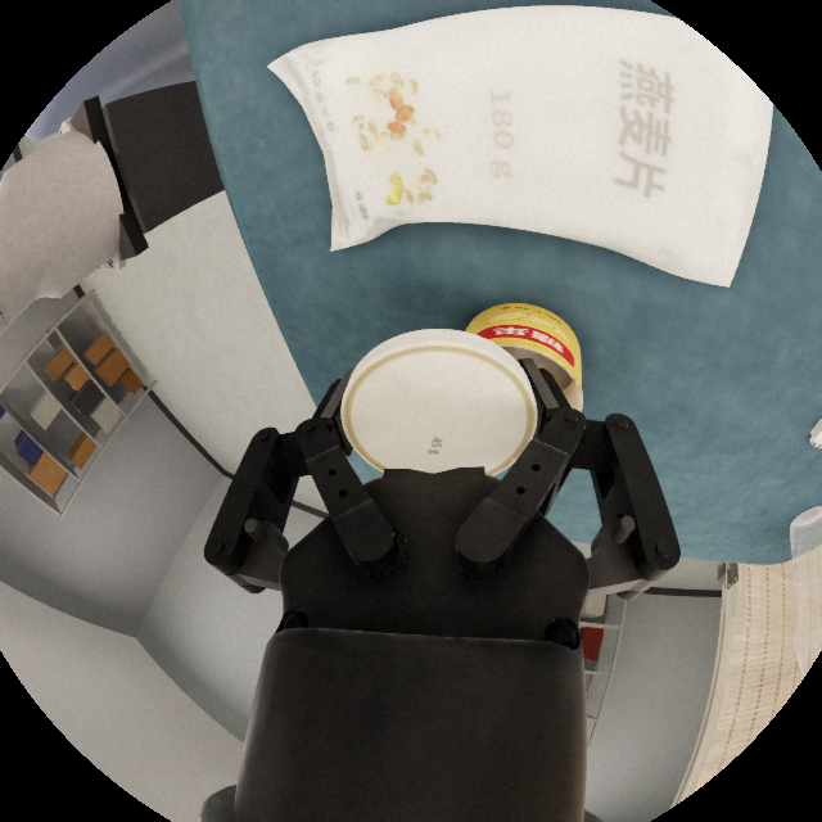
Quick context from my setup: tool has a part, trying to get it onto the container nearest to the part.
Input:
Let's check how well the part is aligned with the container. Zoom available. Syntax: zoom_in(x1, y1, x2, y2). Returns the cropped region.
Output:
zoom_in(210, 130, 680, 600)
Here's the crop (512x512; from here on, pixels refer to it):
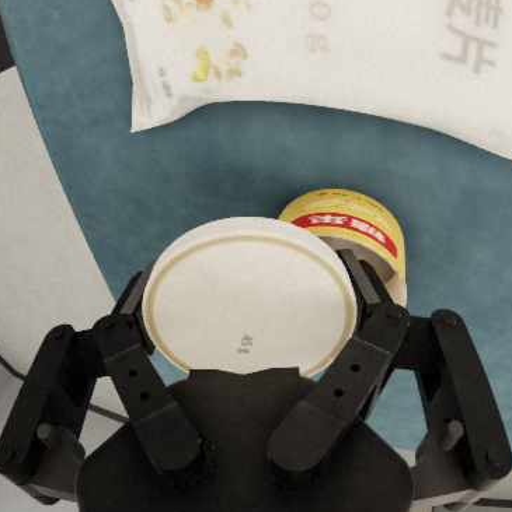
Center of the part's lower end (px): (249, 309)
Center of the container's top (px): (329, 296)
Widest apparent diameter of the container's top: 154 px
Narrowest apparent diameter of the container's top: 106 px
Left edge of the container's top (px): (254, 274)
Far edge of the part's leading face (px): (241, 372)
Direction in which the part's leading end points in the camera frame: [0.09, -0.66, 0.75]
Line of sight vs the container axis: 47°
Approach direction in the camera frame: [0.34, -0.74, 0.58]
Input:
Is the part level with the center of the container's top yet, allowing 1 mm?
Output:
No
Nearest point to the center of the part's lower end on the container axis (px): (315, 358)
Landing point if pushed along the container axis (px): (272, 249)
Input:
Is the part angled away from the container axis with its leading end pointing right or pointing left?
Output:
Left
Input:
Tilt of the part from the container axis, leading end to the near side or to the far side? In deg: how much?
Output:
Far side, 11°
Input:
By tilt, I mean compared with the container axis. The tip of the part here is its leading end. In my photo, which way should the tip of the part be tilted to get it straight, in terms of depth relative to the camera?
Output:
Toward the camera
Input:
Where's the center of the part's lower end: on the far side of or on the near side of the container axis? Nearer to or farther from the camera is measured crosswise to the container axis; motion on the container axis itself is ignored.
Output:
Near side
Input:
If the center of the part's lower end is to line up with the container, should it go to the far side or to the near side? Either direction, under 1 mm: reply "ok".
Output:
Far side
